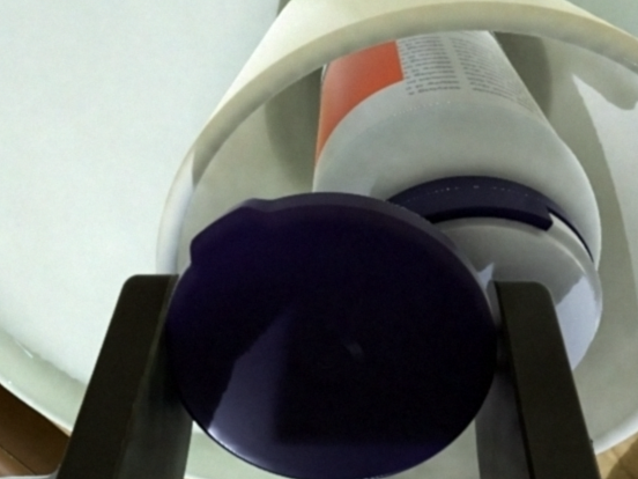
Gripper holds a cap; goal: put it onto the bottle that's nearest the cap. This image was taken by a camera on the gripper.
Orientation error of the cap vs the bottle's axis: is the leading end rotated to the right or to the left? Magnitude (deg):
left, 0.4°
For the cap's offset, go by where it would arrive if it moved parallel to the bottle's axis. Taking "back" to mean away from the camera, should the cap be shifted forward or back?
back
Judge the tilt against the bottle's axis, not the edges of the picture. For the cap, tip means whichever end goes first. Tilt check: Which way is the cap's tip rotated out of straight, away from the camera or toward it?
The tip is rotated 6.8° away from the camera.
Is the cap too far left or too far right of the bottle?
left
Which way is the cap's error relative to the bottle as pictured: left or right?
Left
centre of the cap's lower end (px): (325, 336)
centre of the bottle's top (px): (468, 331)
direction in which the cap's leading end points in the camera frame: [0.08, -0.43, 0.90]
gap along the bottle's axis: 13.1 mm
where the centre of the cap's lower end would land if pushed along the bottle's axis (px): (328, 272)
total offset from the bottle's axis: 22.2 mm
